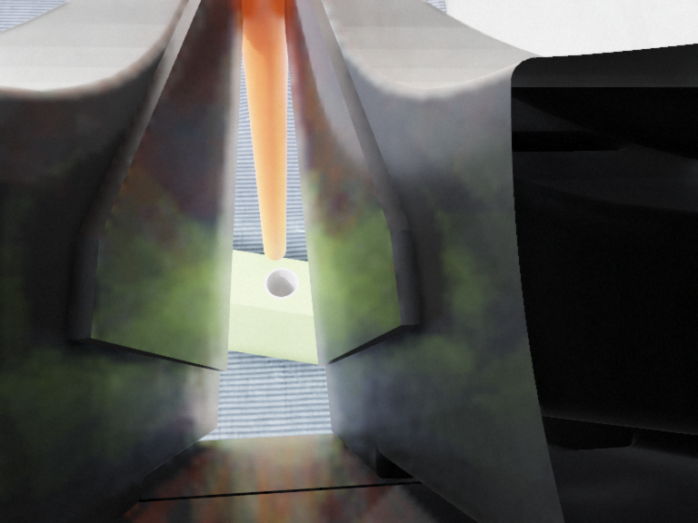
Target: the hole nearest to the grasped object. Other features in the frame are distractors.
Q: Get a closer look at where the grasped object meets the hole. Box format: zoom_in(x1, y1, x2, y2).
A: zoom_in(200, 170, 330, 300)
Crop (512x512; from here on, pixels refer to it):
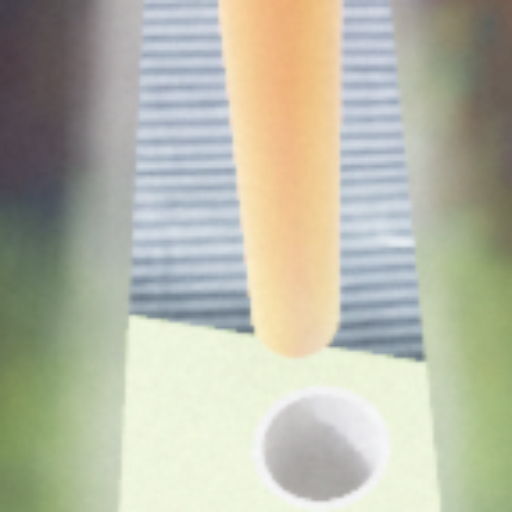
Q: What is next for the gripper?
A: Tilt the grasped object's upper end 13° further from the camera, pivoting on its bottom. Move the grasped object 2 mm to the right and 3 mm nearer to the camera. Then slide it straight in.
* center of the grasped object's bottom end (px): [295, 318]
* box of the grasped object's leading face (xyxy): [252, 277, 338, 359]
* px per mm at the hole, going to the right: 9.5
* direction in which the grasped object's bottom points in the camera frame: [-0.10, 0.26, 0.96]
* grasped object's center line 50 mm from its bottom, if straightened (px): [269, 23]
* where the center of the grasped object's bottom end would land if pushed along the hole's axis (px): [305, 426]
